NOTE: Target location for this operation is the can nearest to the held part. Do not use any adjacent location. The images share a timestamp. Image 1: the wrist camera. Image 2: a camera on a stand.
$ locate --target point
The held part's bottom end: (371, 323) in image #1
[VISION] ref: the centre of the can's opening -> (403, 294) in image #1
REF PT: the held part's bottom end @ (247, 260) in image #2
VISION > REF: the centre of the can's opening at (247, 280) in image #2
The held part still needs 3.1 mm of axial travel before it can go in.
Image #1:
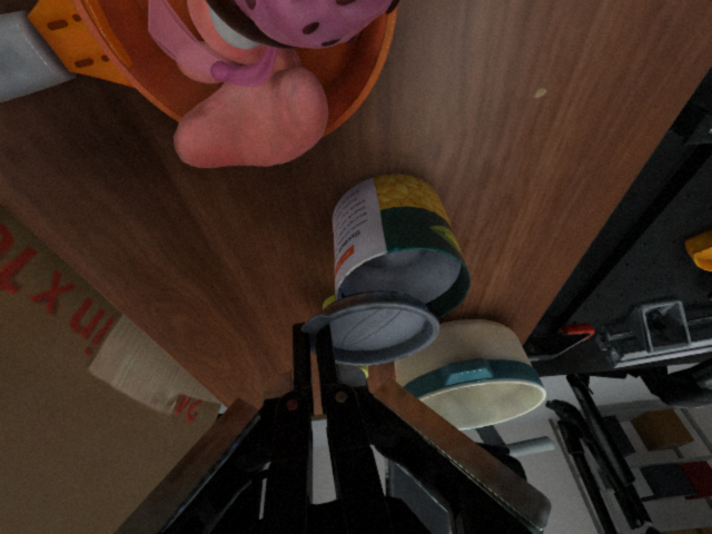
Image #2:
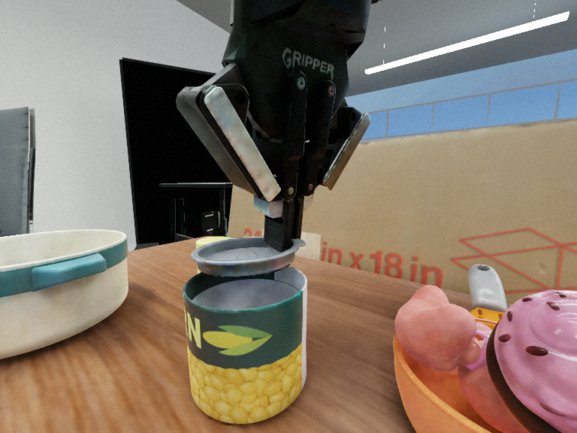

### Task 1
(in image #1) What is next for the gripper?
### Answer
Move the held part 18.0 mm right and 16.5 mm to the near side. Then guide it straight in.
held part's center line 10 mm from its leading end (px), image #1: (373, 341)
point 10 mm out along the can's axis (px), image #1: (406, 312)
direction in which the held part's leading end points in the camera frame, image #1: [-0.08, -0.76, 0.64]
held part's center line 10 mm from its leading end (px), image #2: (246, 245)
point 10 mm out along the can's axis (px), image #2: (247, 262)
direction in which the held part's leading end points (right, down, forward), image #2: [0.03, 0.99, 0.13]
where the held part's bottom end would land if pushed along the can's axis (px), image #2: (247, 265)
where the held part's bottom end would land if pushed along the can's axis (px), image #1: (370, 318)
